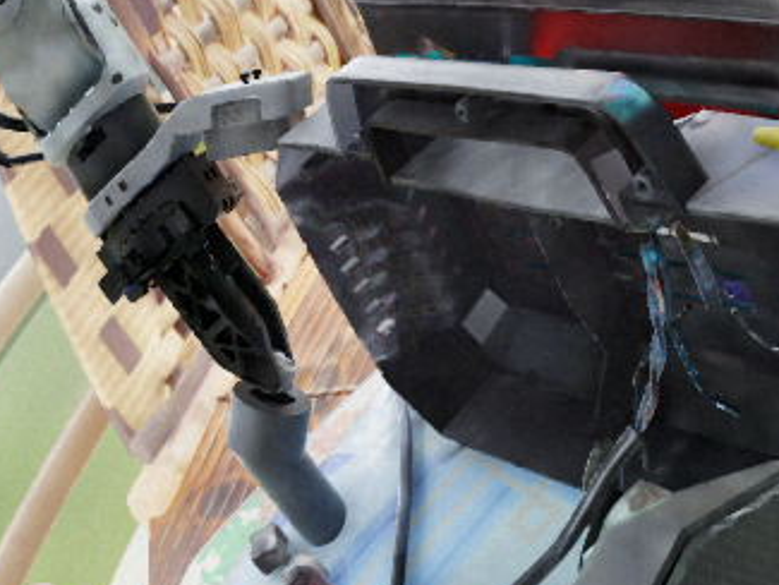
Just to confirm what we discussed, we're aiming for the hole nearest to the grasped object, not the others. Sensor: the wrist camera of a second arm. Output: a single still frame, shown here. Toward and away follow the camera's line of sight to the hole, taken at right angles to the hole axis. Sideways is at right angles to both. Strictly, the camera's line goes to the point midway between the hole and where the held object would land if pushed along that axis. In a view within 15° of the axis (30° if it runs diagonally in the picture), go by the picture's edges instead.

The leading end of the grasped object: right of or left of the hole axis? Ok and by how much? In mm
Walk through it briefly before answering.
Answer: Leading end at (269, 383), hole at (272, 396)
Gap along the axis ≈ 4.7 mm
Pushed straight in, it lands at (267, 393)
Its miss has a component of 5.1 px left
Scale that way ≈ 2.04 px/mm
Offset = 5.1 / 2.04 = 2.5 mm
Final answer: left, 2.5 mm
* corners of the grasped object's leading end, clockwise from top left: (243, 375), (272, 373), (294, 392), (265, 395)
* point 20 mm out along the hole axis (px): (279, 353)
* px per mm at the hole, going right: 2.0
